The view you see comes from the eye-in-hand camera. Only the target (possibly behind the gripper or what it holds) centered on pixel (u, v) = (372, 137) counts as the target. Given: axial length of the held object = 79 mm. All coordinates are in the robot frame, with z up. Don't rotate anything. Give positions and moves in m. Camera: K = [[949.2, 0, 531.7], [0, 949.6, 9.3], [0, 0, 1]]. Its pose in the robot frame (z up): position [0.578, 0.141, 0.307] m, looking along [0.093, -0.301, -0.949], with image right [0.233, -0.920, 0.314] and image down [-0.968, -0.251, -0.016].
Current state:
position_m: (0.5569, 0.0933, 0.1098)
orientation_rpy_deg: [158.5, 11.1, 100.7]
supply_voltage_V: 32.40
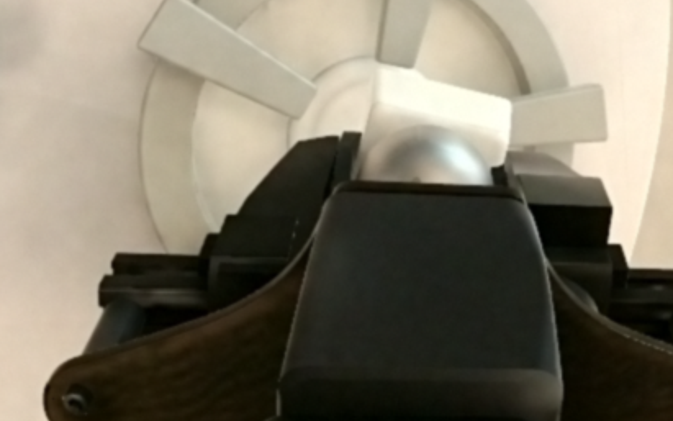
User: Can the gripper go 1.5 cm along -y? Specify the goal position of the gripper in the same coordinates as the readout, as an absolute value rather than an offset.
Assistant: (0.5569, 0.0783, 0.1098)

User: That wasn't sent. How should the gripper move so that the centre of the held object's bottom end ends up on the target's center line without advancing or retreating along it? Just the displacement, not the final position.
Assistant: (-0.0028, 0.0058, 0.0000)
